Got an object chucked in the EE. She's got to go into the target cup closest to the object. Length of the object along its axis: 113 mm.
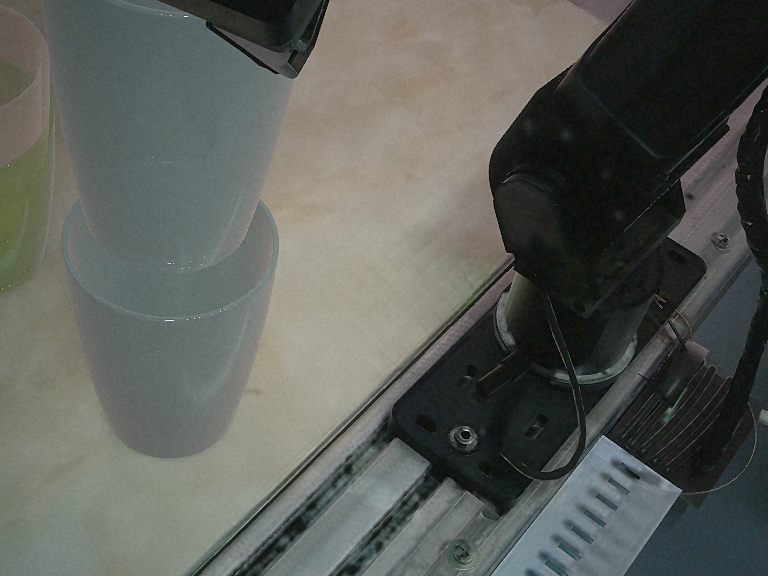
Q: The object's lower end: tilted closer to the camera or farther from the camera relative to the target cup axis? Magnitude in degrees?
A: 2.4° closer
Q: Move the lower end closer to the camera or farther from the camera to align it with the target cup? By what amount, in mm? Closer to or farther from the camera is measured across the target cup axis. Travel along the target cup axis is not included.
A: 3.8 mm farther
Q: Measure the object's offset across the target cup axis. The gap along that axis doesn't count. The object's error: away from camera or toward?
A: Toward the camera.
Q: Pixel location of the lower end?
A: [168, 216]
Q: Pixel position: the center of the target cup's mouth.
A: [172, 236]
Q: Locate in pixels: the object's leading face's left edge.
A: [85, 213]
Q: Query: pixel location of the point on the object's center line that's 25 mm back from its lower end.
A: [170, 164]
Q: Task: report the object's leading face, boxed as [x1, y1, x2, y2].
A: [85, 162, 248, 275]
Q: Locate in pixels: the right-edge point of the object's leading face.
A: [248, 219]
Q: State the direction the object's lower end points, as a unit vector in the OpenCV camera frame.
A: [-0.17, 0.67, 0.73]
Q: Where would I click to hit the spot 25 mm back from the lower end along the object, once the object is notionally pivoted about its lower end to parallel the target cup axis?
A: [168, 166]
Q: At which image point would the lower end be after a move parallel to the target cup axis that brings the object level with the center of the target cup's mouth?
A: [168, 244]
